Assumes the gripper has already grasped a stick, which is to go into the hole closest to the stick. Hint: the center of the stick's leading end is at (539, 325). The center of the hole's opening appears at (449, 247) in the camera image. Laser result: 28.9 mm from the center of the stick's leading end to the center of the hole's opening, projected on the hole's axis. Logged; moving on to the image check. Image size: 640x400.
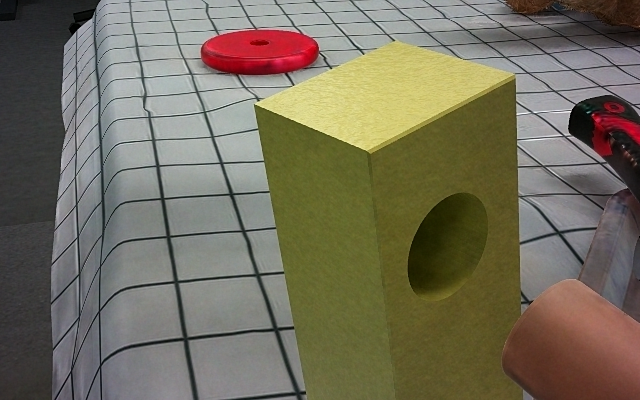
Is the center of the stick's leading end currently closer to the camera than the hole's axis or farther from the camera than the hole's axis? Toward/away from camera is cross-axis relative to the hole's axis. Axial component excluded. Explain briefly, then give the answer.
Leading end at (539, 325), hole at (449, 247)
Gap along the axis ≈ 28.9 mm
Pushed straight in, it lands at (448, 278)
Its miss has a component of 12.9 px farther from the camera
Scale that way ≈ 2.36 px/mm
Offset = 12.9 / 2.36 = 5.5 mm
Answer: farther
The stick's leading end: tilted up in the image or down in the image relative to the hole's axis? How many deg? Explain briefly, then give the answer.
Leading end at (539, 325)
10 mm back along its center line: (573, 352)
If it were straight, that would be at (575, 344)
The difference has a component of 7.9 px down in the image
At about 4.45 px/mm, that's 7.9 / 4.45 = 1.8 mm
Its back end leans asin(1.8 / 10) = 10° that way, so its leading end points up in the image
Answer: 10 degrees up
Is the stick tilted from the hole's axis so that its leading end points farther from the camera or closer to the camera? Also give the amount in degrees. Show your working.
If it were straight, the stick would be seen about 61° from end-on
It's seen about 69° from end-on
Its back end leans 69 - 61 = 8° farther from the camera, so its leading end points closer to the camera
Answer: 8 degrees closer
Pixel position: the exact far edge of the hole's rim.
(478, 262)
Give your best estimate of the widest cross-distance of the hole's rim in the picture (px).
116
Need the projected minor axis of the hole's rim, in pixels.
69
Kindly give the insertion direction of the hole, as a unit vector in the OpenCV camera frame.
[-0.63, -0.32, 0.71]
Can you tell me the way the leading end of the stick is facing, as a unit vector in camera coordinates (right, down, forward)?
[-0.62, -0.51, 0.59]
